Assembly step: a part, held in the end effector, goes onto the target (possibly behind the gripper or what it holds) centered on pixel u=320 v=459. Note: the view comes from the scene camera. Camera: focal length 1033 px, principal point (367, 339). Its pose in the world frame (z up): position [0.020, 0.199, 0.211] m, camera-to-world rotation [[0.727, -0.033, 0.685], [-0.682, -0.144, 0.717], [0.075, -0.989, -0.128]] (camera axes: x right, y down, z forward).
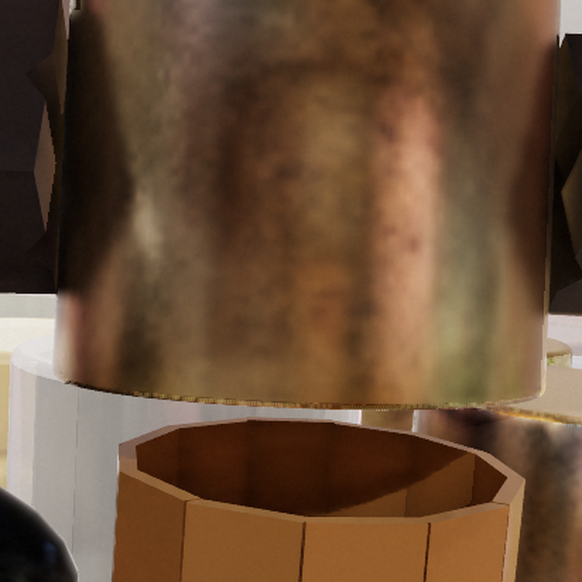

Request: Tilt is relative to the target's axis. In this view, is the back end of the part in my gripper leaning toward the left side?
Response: Yes
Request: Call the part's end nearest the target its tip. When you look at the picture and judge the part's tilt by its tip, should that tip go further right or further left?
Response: The tip should go further left.
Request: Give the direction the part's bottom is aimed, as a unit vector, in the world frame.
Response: [-0.03, -0.08, -1.00]
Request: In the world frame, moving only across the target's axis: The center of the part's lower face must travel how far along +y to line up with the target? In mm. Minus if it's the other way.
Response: -1.3
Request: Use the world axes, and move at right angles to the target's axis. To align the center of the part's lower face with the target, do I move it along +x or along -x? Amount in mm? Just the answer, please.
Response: +x, 1.6 mm
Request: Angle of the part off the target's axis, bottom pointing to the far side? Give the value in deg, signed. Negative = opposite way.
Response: -4.7
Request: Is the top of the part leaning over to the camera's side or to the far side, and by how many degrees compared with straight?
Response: To the far side, 4.7 degrees.
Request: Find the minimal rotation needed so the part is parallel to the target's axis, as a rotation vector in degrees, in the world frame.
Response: [5, -2, 0]
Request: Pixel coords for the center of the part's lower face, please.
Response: (302, 381)
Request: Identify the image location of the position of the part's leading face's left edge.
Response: (59, 372)
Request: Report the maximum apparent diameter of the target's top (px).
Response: 407 px
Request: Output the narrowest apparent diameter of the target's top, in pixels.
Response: 104 px
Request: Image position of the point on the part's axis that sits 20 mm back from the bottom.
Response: (311, 140)
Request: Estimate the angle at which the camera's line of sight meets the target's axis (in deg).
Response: 75.8°
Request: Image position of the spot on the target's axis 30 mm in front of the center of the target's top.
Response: (346, 97)
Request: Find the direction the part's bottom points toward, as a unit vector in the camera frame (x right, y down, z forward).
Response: [-0.04, 1.00, 0.05]
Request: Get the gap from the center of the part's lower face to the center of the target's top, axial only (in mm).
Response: 6.6 mm
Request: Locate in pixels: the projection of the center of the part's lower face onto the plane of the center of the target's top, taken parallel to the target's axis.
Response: (296, 458)
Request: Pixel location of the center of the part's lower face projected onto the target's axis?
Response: (326, 383)
